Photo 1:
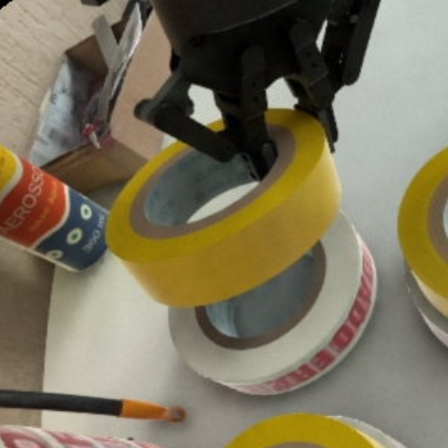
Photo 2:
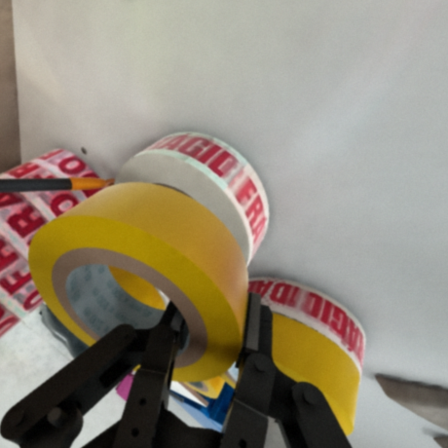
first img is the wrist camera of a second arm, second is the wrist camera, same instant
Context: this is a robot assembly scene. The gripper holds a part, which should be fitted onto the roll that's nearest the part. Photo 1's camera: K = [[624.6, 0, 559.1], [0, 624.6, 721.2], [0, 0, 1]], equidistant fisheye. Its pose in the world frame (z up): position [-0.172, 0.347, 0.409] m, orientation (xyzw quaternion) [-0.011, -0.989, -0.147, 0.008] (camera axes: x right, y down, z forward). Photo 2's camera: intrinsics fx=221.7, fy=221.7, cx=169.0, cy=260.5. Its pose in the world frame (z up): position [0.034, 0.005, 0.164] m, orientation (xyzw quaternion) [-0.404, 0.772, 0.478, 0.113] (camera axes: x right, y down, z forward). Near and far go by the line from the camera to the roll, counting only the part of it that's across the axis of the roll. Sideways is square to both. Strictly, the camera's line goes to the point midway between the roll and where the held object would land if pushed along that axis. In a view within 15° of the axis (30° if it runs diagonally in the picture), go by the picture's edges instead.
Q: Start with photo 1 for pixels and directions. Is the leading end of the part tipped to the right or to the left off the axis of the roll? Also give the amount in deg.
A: left, 14°
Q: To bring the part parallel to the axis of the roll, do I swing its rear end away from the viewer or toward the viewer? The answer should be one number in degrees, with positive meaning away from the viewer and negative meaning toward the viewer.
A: -11
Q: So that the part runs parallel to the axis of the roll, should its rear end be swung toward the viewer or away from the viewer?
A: toward
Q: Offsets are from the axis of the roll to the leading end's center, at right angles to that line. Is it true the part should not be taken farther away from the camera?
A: Yes
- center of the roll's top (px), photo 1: (257, 282)
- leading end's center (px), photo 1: (234, 223)
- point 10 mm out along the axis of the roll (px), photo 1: (251, 277)
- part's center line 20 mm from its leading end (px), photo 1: (223, 201)
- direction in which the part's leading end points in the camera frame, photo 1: [-0.06, 0.02, 1.00]
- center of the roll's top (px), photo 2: (172, 233)
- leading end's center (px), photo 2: (153, 272)
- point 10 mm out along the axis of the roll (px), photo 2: (166, 240)
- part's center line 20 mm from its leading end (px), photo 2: (141, 291)
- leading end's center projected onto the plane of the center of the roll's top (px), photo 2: (189, 231)
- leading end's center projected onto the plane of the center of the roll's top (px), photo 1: (268, 254)
